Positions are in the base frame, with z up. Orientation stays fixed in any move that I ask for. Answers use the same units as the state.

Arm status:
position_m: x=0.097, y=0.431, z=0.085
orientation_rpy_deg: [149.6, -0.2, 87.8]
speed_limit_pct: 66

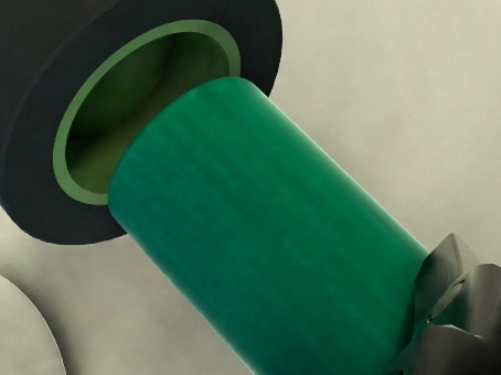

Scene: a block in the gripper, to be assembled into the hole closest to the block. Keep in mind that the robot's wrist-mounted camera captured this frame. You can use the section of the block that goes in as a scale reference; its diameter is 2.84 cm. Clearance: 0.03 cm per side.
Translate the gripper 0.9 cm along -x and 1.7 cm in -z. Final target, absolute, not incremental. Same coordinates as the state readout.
x=0.088, y=0.431, z=0.068
